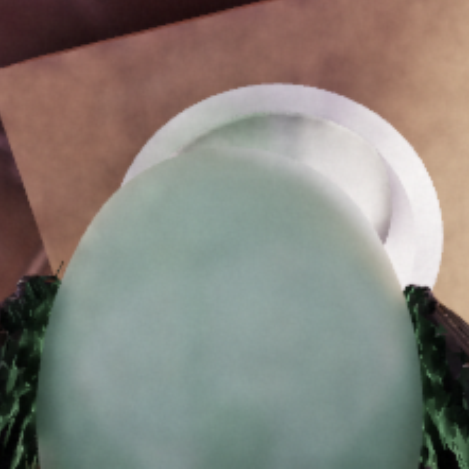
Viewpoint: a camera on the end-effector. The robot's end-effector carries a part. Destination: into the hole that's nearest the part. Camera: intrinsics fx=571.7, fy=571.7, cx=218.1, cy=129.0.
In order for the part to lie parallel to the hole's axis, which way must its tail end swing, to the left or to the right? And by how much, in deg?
Left, 1°
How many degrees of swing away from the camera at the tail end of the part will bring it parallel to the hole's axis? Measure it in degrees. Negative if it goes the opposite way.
5
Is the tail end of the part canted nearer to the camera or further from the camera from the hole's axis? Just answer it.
Nearer
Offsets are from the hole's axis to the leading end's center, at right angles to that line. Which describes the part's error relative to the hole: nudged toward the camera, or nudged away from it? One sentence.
It's nudged toward the camera.
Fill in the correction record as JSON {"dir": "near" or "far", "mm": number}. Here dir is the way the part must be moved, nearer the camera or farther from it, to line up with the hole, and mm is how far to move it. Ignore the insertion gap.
{"dir": "far", "mm": 1.6}
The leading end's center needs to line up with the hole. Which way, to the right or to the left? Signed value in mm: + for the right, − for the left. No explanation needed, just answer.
9.9
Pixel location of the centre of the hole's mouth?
(274, 247)
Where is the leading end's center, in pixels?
(230, 305)
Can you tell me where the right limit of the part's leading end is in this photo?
(393, 299)
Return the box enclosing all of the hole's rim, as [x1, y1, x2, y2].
[137, 111, 415, 368]
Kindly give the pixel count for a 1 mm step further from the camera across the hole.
3.9
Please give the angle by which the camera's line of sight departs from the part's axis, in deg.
26°
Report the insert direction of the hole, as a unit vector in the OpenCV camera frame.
[0.04, -0.23, 0.97]
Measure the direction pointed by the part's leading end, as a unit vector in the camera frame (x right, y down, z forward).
[0.03, -0.15, 0.99]
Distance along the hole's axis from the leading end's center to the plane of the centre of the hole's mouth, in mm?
27.9 mm
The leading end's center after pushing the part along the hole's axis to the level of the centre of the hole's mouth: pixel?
(232, 242)
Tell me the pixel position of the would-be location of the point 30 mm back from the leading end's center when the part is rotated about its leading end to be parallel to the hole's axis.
(226, 421)
